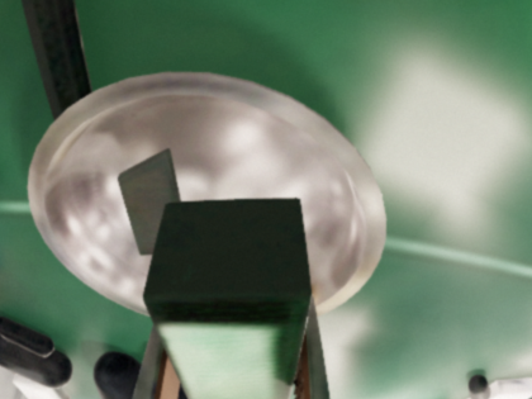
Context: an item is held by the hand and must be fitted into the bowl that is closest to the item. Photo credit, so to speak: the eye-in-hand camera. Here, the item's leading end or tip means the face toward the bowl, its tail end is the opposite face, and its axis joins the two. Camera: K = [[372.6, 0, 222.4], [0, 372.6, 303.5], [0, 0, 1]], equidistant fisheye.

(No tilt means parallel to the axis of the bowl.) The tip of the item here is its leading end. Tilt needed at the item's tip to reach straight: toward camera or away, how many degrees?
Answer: Toward, 4°
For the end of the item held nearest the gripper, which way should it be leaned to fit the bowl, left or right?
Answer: left
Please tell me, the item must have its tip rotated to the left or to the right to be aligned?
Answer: To the right.
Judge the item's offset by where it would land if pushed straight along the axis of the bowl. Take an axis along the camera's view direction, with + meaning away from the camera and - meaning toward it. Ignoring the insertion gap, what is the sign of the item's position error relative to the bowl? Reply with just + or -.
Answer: -
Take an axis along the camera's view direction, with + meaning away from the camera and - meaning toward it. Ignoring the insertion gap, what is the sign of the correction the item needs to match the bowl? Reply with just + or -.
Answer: +
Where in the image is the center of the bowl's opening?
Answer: (198, 246)
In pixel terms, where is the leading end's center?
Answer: (239, 290)
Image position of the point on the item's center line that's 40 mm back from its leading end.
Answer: (235, 375)
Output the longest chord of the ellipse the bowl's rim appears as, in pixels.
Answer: 326 px
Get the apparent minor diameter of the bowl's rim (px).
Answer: 224 px
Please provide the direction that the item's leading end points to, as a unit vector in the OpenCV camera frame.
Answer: [0.06, -0.82, 0.57]
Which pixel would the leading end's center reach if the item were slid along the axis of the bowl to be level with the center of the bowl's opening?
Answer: (247, 232)
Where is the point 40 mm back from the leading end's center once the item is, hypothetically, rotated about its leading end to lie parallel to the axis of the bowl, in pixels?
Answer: (227, 377)
